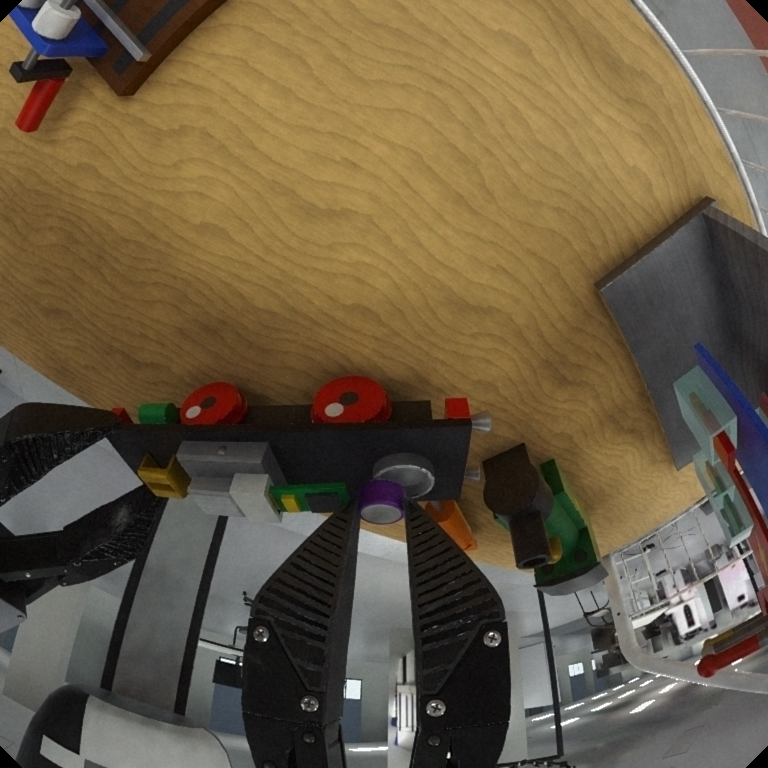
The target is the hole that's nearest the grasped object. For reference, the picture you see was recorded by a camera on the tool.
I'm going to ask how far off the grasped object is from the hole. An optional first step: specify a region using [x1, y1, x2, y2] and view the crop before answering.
[280, 390, 460, 570]
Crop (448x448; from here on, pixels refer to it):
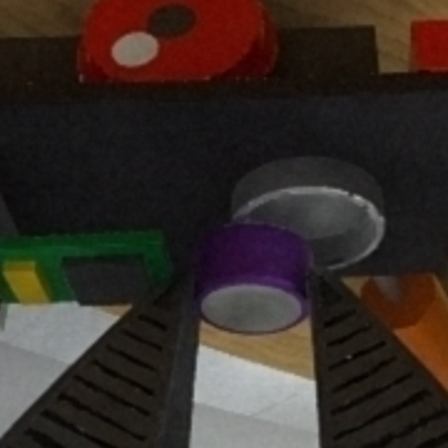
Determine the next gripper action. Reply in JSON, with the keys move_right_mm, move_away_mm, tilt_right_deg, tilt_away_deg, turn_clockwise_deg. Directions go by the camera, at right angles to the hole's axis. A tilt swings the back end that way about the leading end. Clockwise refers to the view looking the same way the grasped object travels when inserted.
{"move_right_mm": 8.1, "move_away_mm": -5.2, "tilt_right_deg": 0, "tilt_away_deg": 0, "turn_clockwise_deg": 0}
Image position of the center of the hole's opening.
(307, 233)
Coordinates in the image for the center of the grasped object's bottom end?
(253, 252)
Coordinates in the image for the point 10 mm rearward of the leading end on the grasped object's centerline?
(251, 309)
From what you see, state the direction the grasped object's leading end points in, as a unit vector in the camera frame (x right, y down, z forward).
[0.02, -0.65, 0.76]
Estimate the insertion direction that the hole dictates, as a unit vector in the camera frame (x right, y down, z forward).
[0.02, -0.66, 0.75]
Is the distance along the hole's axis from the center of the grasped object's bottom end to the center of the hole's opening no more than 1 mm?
yes
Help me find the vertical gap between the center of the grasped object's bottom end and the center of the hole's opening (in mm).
0.2
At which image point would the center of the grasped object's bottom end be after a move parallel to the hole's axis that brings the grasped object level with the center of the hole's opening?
(253, 251)
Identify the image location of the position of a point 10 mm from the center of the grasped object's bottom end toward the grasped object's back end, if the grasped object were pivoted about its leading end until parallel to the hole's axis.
(251, 309)
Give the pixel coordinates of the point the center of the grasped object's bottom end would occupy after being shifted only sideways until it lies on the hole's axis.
(307, 234)
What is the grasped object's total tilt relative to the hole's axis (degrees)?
1
